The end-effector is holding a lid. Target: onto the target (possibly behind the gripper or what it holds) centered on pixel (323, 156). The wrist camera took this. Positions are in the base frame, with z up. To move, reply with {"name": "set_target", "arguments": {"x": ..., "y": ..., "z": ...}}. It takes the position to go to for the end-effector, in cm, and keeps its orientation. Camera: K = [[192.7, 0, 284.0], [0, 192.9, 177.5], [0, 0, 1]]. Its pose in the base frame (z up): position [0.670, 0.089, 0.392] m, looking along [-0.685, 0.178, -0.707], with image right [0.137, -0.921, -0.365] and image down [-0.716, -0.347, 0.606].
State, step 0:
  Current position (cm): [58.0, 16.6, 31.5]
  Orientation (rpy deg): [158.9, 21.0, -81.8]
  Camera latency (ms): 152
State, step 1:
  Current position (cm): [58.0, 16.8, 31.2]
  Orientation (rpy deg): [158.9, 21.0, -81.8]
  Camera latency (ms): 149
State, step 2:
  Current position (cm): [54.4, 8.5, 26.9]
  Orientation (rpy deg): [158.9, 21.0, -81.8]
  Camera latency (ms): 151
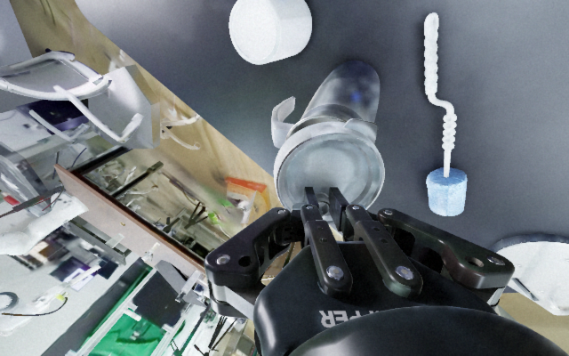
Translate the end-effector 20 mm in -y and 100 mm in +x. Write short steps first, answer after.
Now at [54.4, 8.5, 26.9]
Move by [10.0, -2.0, 0.0]
x: 54.4 + 10.0 = 64.4
y: 8.5 - 2.0 = 6.5
z: 26.9 + 0.0 = 26.9
Final answer: {"name": "set_target", "arguments": {"x": 64.4, "y": 6.5, "z": 26.9}}

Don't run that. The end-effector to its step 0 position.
{"name": "set_target", "arguments": {"x": 58.0, "y": 16.6, "z": 31.5}}

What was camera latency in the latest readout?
151 ms
